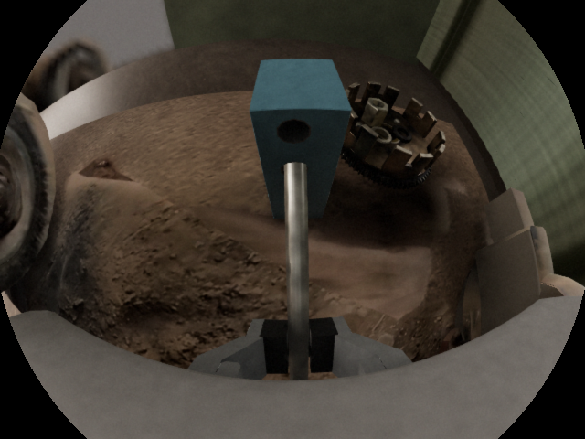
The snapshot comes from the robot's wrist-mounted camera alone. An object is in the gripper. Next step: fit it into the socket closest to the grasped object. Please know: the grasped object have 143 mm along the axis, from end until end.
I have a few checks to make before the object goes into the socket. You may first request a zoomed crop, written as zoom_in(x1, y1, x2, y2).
zoom_in(200, 100, 380, 280)
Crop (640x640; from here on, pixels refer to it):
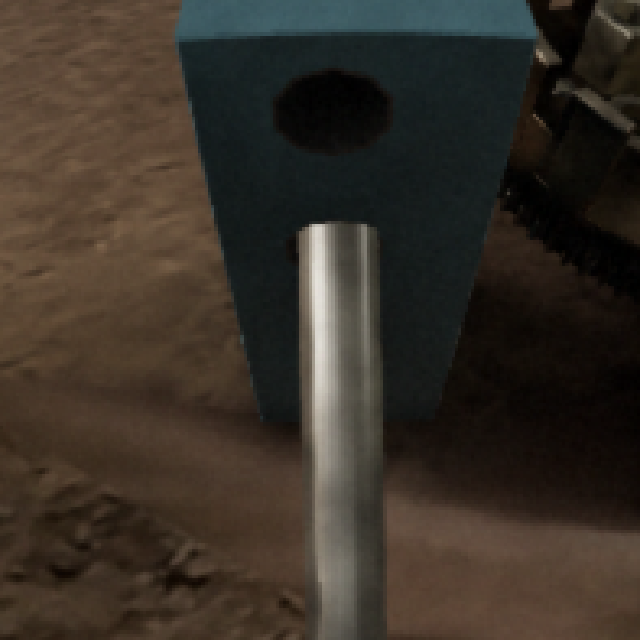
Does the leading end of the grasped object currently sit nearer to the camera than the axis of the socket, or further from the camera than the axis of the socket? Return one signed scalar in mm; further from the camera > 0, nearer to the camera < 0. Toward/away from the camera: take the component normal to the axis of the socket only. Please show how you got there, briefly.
Leading end at [337, 233], socket at [332, 114]
Gap along the axis ≈ 19.8 mm
Pushed straight in, it lands at [334, 112]
Its miss has a component of 2.0 px nearer to the camera
Scale that way ≈ 5.7 px/mm
Offset = 2.0 / 5.7 = 0.4 mm
Answer: -0.4
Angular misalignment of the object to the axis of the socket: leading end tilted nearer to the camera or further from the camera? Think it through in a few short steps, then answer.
If it were straight, the object would be seen about 52° from end-on
It's seen about 74° from end-on
Its tail end leans 74 - 52 = 22° further from the camera, so its leading end points nearer to the camera
Answer: Nearer
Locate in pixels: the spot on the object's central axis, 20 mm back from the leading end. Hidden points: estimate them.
[342, 416]
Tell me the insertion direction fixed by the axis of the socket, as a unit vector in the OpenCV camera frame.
[-0.02, -0.92, 0.39]
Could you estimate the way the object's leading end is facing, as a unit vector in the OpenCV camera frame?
[-0.02, -1.00, 0.01]
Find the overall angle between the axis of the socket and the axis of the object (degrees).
22
